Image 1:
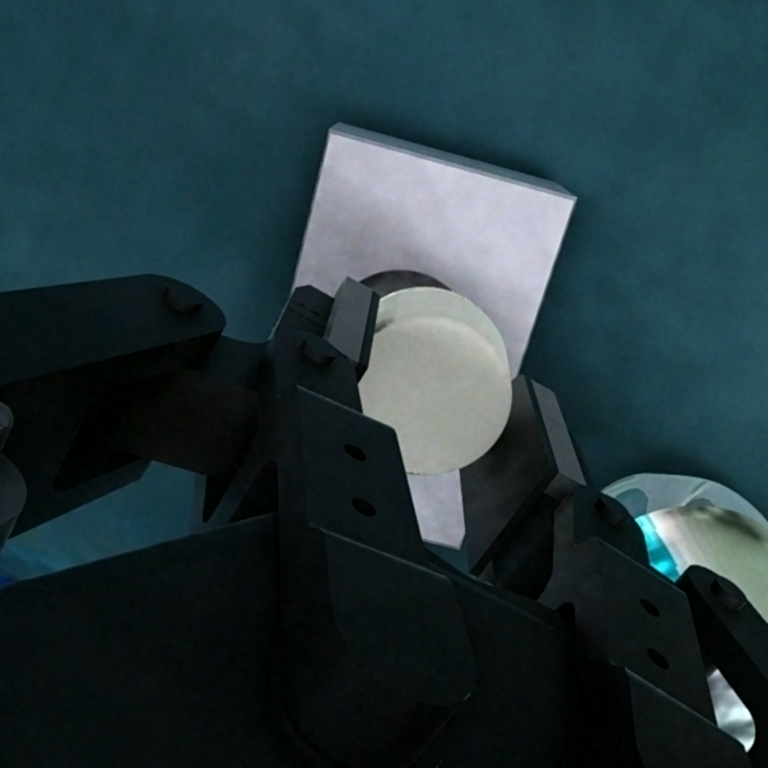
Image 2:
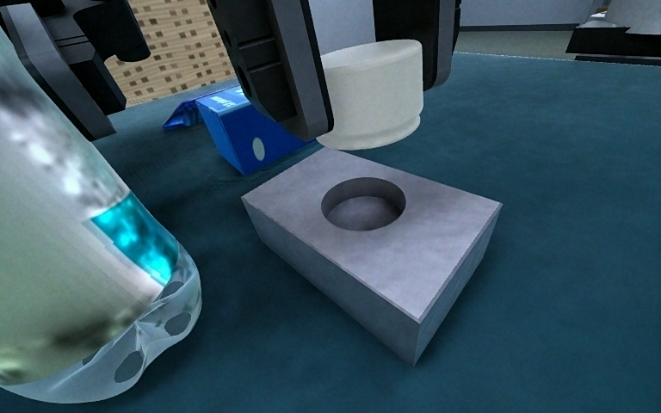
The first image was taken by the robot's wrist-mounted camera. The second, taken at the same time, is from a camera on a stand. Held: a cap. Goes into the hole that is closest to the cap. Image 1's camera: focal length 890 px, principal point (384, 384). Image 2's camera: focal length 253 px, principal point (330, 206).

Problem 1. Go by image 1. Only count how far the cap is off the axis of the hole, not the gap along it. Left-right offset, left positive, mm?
-4.9 mm

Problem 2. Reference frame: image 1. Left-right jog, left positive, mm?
4.9 mm

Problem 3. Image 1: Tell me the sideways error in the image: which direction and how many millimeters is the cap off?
Right, 4.9 mm

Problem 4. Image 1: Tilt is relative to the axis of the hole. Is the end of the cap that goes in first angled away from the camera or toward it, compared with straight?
toward

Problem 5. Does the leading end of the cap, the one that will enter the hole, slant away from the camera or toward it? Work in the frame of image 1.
toward

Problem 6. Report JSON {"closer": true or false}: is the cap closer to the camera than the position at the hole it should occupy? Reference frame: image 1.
{"closer": true}

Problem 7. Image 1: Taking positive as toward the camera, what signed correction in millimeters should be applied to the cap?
-5.4 mm
